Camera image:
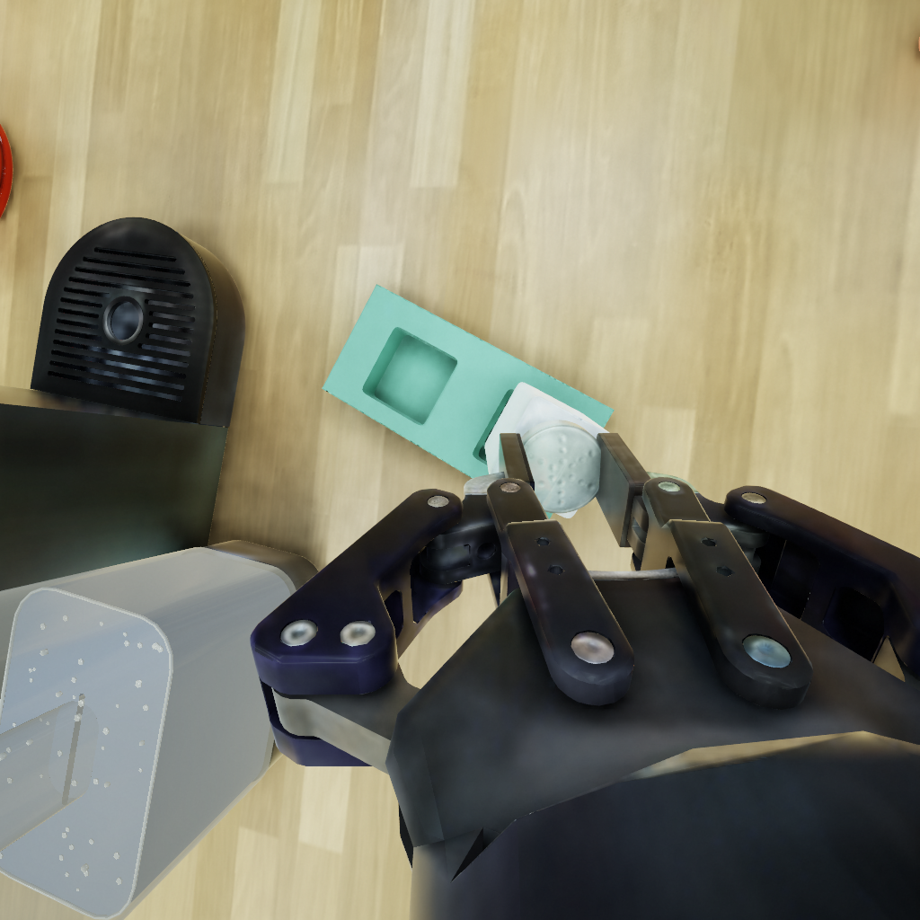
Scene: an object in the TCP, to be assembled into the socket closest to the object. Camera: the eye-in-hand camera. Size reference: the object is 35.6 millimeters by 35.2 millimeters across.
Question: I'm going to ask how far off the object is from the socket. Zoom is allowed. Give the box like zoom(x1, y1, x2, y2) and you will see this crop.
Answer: zoom(390, 280, 630, 520)
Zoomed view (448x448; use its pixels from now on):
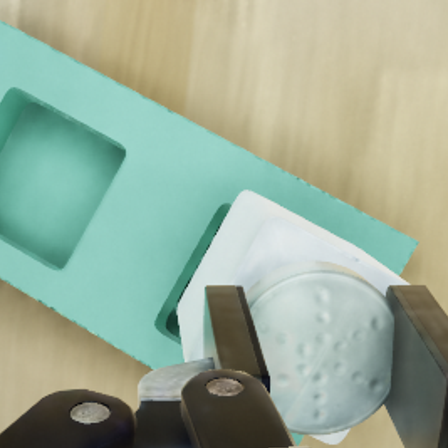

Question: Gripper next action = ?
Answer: Swing the object's back end 11° left and 15° up in the image, pivoting on its leading end. Move the object 6 mm left and 4 mm down in the image. Then guide it straight in.

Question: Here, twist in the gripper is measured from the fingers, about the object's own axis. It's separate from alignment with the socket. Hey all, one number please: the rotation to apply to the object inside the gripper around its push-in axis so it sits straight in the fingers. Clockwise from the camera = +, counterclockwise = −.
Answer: -28°

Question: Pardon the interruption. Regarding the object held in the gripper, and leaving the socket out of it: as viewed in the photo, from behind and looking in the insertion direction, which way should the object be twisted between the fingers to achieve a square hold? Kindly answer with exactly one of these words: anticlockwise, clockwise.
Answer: anticlockwise
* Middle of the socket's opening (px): [250, 300]
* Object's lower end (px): [270, 283]
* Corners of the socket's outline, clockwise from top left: [222, 199], [356, 271], [279, 402], [150, 327]
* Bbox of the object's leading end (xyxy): [172, 185, 370, 376]
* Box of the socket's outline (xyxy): [150, 199, 356, 402]
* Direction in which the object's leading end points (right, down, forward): [0.01, -0.25, 0.97]

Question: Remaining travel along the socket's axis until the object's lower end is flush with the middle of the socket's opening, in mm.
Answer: Hard to tell when looking along the axis: roughly 0 to 22 mm. A look from the side would help.
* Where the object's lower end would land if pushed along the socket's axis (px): [273, 285]
